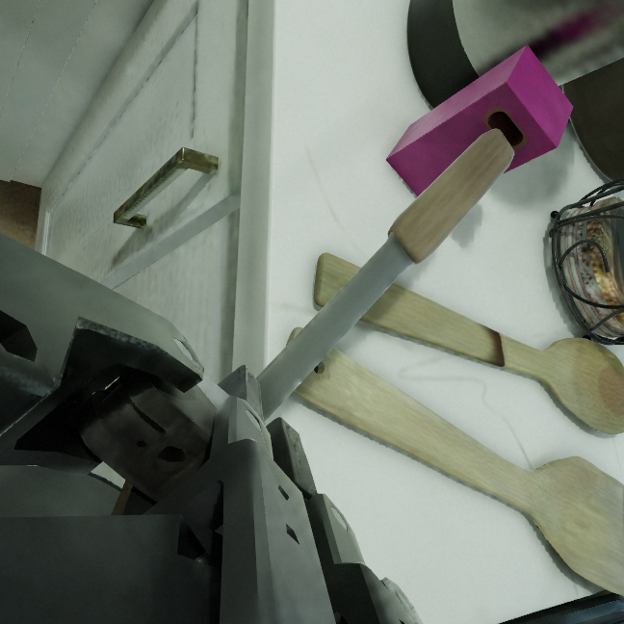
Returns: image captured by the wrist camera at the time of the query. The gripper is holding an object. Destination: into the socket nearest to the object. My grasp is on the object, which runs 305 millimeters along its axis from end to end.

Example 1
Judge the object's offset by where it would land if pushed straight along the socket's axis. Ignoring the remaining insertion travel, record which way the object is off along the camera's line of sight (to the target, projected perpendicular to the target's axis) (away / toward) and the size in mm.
Toward, 2.7 mm
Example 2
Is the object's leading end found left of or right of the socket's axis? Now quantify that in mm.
1.6 mm right
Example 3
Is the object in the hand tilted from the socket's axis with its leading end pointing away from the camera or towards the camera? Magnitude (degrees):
4° away
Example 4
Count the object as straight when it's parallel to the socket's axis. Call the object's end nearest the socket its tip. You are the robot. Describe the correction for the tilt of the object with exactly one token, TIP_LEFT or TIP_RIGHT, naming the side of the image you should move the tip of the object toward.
TIP_LEFT
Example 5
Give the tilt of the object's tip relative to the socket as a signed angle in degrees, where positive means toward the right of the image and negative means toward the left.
+9°
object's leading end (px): [502, 142]
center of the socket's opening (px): [505, 129]
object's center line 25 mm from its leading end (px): [480, 165]
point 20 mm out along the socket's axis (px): [494, 151]
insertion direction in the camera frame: [0.50, -0.67, 0.55]
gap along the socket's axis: 15.6 mm
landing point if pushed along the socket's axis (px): [510, 126]
